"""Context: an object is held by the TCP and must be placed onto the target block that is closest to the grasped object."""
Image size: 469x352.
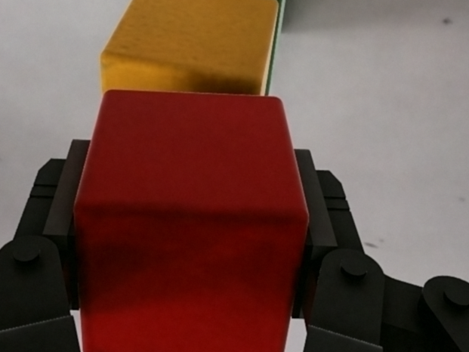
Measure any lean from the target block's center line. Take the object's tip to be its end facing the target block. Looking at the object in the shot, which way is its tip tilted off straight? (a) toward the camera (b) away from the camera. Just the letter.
b

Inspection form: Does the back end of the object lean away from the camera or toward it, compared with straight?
The back end leans 12° toward the camera.

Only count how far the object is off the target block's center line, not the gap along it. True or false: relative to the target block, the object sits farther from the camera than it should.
False

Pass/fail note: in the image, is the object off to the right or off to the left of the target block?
Off to the right

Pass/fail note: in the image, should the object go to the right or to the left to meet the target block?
To the left

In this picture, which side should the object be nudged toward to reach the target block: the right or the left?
It should be nudged toward the left.

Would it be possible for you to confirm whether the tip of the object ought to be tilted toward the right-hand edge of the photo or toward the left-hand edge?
It ought to be tilted toward the right-hand edge.

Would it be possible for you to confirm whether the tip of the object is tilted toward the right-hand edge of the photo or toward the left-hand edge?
It is tilted toward the left-hand edge.
